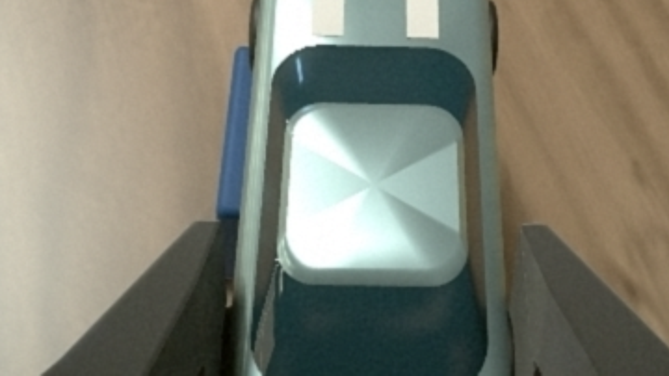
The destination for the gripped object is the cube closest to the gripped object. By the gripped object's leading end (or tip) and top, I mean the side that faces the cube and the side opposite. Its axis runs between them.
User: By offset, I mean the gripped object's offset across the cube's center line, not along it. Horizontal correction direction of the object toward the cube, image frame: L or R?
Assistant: L
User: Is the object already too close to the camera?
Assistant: Yes
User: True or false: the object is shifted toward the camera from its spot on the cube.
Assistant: True
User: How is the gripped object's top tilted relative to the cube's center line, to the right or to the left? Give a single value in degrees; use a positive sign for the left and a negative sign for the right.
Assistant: 6
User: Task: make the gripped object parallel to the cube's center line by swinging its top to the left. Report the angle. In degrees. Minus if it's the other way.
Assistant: -6
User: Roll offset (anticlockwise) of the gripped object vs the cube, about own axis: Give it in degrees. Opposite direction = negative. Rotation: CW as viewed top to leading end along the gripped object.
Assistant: 0
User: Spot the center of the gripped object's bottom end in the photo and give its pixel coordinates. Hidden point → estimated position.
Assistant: [369, 201]
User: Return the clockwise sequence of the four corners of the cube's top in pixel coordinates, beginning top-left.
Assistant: [232, 41], [414, 55], [415, 228], [213, 216]
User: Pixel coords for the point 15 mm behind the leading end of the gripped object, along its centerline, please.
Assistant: [373, 149]
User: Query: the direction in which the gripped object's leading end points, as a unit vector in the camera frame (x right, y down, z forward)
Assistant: [-0.06, 0.58, 0.82]
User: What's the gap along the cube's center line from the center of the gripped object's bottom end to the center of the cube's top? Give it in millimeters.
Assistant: 3.5 mm
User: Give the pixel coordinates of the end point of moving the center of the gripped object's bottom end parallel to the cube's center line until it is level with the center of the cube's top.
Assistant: [366, 212]
